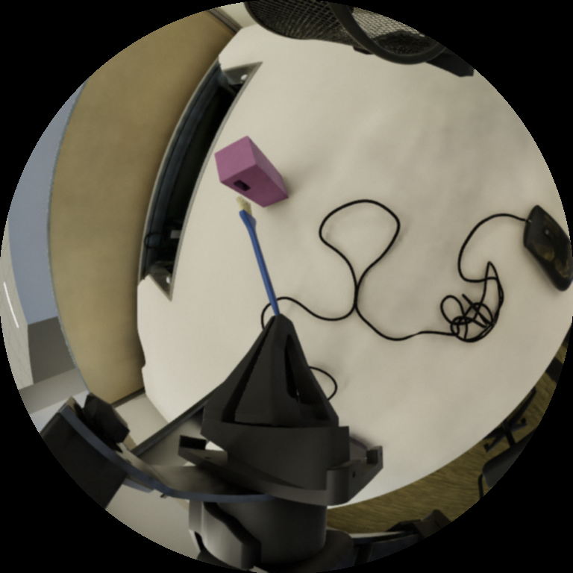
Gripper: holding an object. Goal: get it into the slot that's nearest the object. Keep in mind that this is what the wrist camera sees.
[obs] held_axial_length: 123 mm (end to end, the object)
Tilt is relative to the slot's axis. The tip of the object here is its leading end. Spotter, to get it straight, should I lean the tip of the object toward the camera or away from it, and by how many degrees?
Toward the camera, 14°

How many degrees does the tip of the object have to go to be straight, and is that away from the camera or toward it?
14°, toward the camera

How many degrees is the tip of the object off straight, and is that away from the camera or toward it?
14°, away from the camera

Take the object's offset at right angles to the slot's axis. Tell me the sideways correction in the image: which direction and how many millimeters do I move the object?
Right, 2.3 mm

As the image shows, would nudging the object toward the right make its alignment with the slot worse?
No
